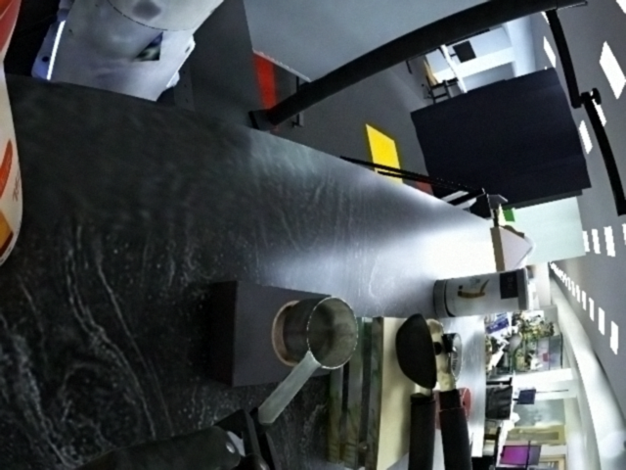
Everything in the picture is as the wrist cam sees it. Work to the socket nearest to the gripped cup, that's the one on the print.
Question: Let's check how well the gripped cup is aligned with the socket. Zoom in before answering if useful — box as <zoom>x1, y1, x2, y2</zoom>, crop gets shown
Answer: <zoom>210, 230, 420, 440</zoom>
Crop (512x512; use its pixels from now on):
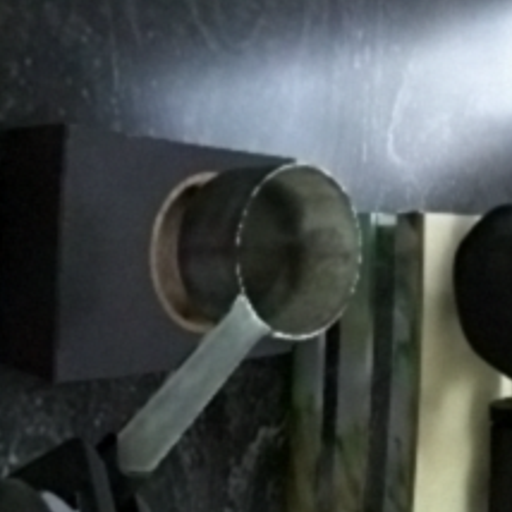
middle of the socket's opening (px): x=211, y=253
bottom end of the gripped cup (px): x=237, y=248
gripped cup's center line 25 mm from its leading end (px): x=307, y=251
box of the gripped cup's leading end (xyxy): [173, 171, 293, 325]
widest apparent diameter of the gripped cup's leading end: 155 px
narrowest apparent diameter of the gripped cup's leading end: 119 px
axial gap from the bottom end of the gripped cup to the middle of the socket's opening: 29.7 mm
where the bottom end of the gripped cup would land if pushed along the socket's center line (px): x=160, y=244
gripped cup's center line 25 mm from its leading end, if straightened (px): x=315, y=252

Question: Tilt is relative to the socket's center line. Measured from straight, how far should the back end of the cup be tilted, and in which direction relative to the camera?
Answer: 6.8°, away from the camera

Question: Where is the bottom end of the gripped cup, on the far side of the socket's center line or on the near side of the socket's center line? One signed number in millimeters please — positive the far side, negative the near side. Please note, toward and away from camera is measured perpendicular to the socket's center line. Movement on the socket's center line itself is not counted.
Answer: -21.2
